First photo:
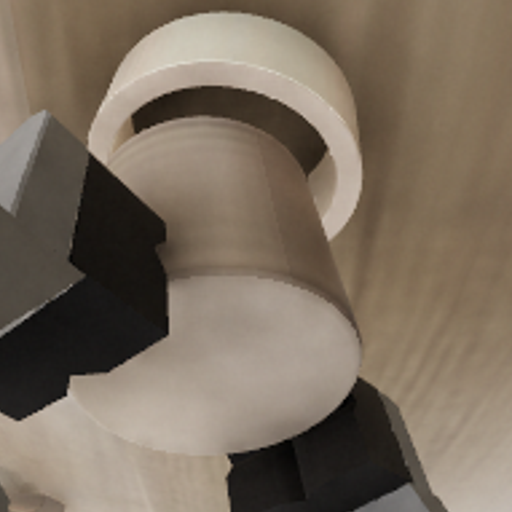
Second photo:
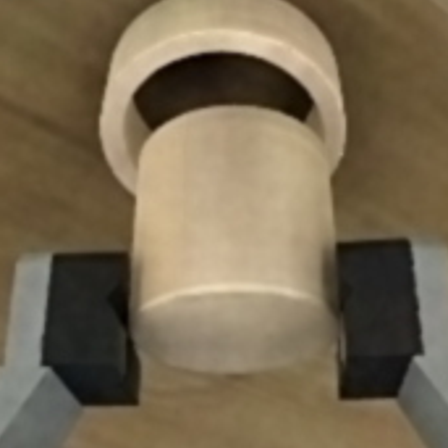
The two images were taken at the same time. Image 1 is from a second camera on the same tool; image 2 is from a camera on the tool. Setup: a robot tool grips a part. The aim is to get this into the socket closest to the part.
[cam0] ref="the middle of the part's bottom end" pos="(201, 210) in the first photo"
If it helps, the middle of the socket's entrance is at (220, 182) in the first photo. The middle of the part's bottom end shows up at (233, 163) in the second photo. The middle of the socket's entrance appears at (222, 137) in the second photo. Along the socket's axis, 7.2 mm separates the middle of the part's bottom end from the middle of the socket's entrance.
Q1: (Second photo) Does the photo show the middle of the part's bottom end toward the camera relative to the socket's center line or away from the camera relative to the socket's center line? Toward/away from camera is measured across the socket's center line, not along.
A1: toward

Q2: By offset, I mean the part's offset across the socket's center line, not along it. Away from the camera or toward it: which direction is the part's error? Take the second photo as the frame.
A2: Toward the camera.

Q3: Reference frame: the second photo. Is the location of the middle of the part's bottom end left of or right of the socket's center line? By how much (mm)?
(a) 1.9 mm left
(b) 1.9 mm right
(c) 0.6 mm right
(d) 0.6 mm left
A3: b

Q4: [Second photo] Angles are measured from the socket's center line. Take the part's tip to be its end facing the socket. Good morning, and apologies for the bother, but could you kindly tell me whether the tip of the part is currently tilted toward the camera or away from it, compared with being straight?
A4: Toward

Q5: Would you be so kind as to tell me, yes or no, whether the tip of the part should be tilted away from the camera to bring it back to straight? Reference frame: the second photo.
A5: Yes
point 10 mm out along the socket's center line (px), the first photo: (212, 232)
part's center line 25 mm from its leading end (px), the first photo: (212, 353)
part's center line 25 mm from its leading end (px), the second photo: (234, 311)
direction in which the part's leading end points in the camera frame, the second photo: [0.00, -0.84, 0.54]
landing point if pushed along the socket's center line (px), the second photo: (233, 134)
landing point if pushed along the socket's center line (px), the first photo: (208, 176)

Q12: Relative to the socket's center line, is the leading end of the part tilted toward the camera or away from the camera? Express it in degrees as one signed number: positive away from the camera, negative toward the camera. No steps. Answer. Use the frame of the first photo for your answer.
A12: 10

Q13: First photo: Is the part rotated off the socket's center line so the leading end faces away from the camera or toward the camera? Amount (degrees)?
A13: away, 10°
